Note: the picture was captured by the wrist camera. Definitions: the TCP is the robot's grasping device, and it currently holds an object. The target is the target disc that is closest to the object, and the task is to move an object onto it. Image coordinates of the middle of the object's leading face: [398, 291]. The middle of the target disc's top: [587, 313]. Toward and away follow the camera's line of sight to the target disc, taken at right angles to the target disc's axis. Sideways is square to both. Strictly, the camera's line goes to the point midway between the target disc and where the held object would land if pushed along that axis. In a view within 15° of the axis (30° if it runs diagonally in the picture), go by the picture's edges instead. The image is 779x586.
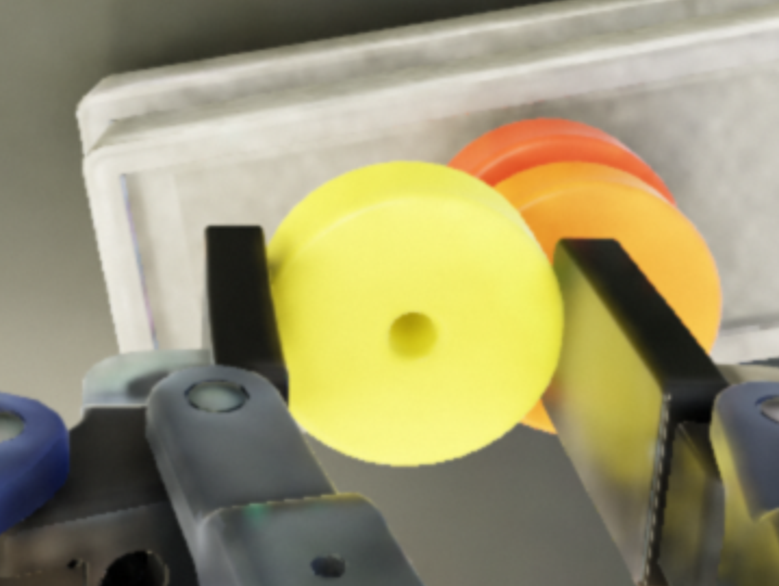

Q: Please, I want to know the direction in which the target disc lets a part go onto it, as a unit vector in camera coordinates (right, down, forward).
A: [0.04, -0.22, 0.98]
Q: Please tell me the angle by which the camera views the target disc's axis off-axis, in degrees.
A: 25°
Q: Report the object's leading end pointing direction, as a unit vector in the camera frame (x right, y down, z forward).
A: [0.01, -0.31, 0.95]
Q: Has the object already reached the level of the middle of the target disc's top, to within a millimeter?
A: no
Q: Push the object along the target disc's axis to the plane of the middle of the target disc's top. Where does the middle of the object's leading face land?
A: [388, 265]
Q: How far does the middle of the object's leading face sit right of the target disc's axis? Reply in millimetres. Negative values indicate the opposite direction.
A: -18.8
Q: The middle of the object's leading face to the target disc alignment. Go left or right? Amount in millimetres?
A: right, 18.8 mm
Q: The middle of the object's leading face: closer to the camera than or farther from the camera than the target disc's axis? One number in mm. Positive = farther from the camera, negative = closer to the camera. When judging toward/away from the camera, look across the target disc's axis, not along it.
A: -17.7
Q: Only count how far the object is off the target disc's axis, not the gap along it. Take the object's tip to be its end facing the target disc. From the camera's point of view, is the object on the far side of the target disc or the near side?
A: The near side
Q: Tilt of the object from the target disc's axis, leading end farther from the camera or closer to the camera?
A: closer
